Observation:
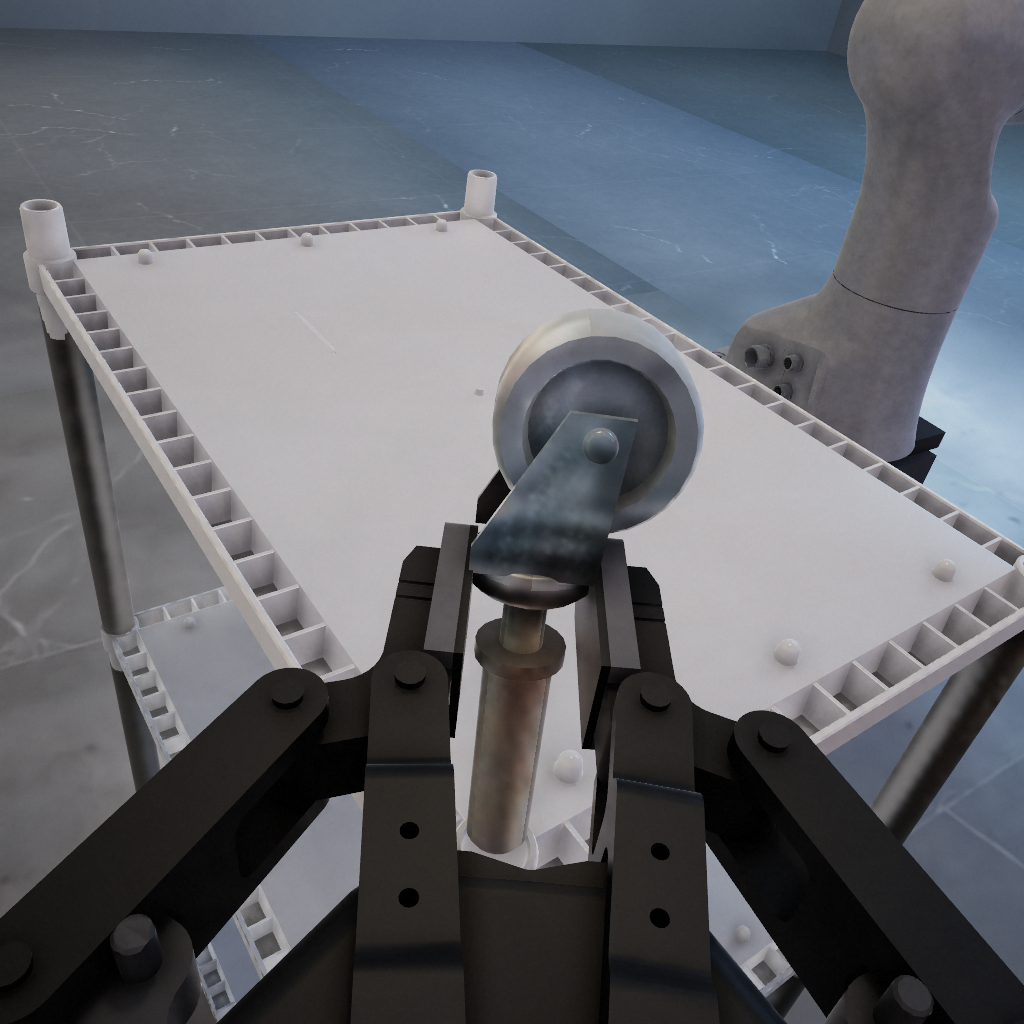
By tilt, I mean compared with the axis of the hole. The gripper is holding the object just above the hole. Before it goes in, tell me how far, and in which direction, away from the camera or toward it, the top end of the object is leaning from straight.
14 degrees, away from the camera

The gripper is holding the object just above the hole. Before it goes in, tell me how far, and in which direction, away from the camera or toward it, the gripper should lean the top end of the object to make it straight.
14 degrees, toward the camera
